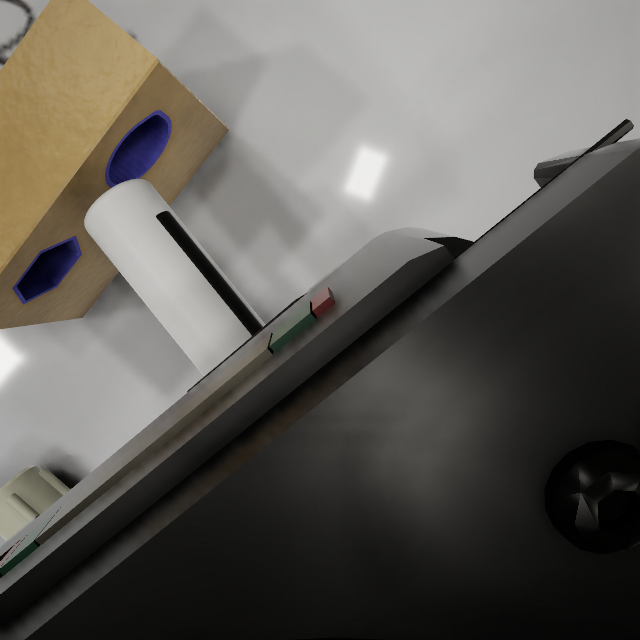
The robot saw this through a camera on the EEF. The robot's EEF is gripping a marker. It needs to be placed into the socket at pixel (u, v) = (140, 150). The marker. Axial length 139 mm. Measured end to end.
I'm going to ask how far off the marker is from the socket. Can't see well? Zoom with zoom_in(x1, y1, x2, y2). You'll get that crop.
zoom_in(0, 60, 380, 440)
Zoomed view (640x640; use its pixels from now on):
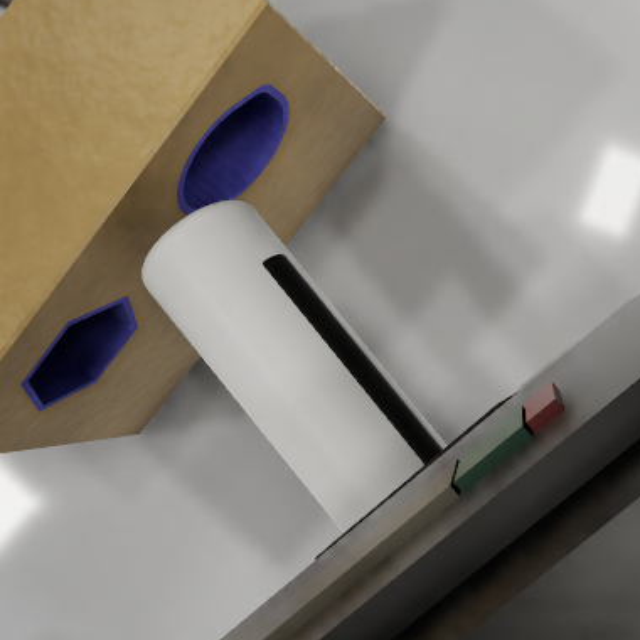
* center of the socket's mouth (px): [236, 152]
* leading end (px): [193, 238]
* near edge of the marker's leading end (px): [168, 222]
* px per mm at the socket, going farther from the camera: 3.3
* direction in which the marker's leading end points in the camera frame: [-0.63, -0.77, 0.03]
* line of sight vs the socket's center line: 66°
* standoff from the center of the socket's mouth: 5.9 mm
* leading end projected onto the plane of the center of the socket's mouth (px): [158, 209]
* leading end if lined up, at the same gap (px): [269, 180]

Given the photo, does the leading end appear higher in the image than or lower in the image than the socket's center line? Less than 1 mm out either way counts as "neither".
lower

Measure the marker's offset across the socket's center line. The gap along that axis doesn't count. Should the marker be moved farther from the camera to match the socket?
Yes

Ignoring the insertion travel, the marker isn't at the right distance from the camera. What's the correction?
Move it farther from the camera.
